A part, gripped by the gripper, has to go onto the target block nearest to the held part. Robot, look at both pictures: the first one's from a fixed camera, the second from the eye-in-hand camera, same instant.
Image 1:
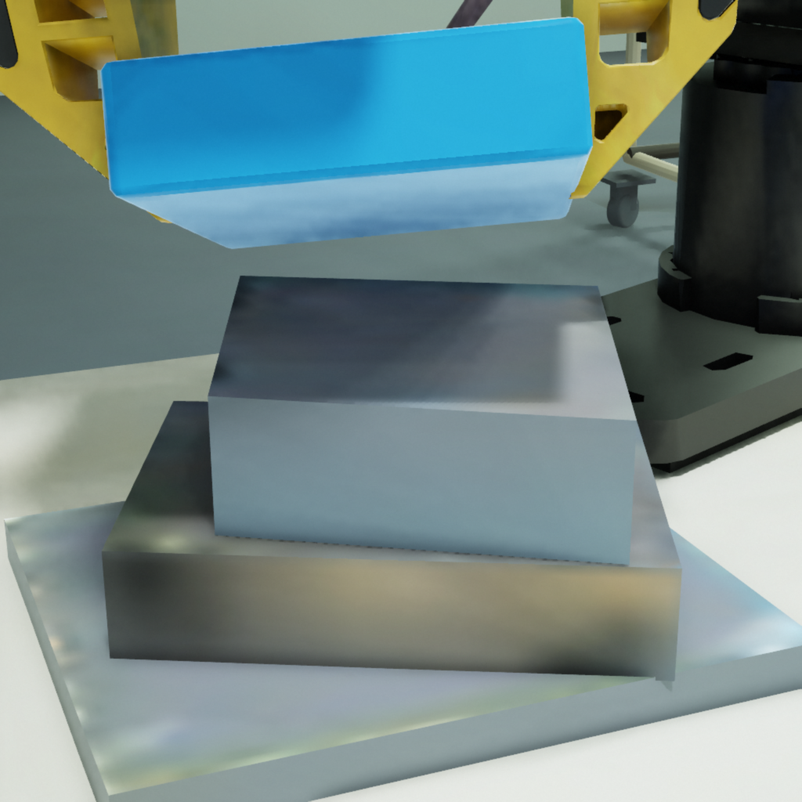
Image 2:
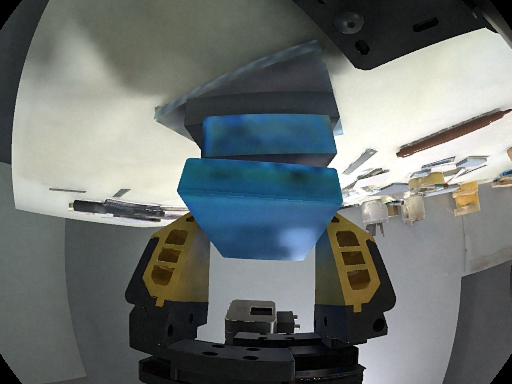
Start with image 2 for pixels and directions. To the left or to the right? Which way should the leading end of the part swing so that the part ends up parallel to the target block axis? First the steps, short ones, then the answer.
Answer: Leading end at (262, 211)
10 mm back along its center line: (262, 225)
If it were straight, that would be at (263, 227)
The difference has a component of 1.3 px to the left
At about 1.65 px/mm, that's 1.3 / 1.65 = 0.8 mm
Its tail end leans asin(0.8 / 10) = 5° that way, so its leading end points to the right
Final answer: left
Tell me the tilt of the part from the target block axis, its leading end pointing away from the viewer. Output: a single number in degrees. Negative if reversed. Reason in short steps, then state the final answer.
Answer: If it were straight, the part would be seen about 82° from end-on
It's seen about 62° from end-on
Its tail end leans 82 - 62 = 20° toward the viewer, so its leading end points away from the viewer
Final answer: 20
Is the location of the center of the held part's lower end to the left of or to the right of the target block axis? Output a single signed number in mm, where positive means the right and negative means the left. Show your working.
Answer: Leading end at (262, 211), target block at (271, 176)
Gap along the axis ≈ 22.2 mm
Pushed straight on, it lands at (260, 177)
Its miss has a component of 10.4 px to the left
Scale that way ≈ 1.55 px/mm
Offset = 10.4 / 1.55 = 6.7 mm
Final answer: -6.7
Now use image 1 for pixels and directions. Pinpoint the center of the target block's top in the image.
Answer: (413, 337)
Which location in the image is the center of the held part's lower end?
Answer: (372, 212)
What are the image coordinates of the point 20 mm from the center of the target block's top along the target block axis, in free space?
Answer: (412, 224)
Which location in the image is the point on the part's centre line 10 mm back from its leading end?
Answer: (368, 152)
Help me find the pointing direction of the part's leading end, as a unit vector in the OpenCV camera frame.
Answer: [0.08, 1.00, 0.02]
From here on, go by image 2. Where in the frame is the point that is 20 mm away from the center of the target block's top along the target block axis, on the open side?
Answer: (273, 206)
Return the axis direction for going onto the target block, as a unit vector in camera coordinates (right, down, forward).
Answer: [-0.05, -0.97, 0.23]
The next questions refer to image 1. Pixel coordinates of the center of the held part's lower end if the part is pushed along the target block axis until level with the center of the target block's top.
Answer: (374, 338)
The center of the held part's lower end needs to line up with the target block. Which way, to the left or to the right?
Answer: right
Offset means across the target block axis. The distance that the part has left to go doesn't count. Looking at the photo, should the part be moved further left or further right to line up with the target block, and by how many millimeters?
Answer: Further right, 6.7 mm
